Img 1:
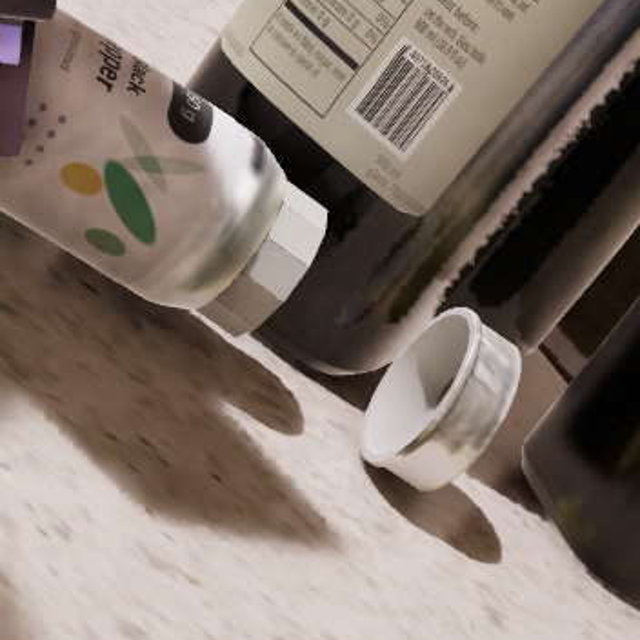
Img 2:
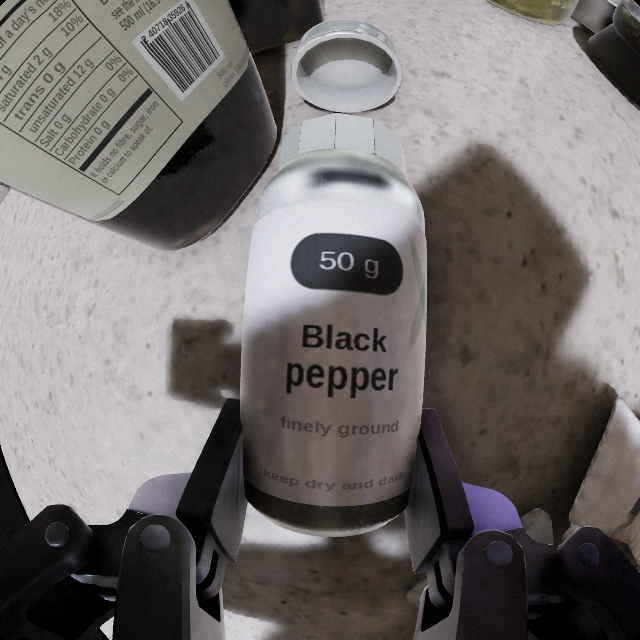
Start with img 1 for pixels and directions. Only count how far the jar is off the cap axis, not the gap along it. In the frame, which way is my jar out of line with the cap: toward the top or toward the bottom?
top

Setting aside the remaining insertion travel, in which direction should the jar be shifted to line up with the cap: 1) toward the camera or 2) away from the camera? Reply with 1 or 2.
1

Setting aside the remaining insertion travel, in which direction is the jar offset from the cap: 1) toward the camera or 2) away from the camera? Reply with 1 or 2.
2
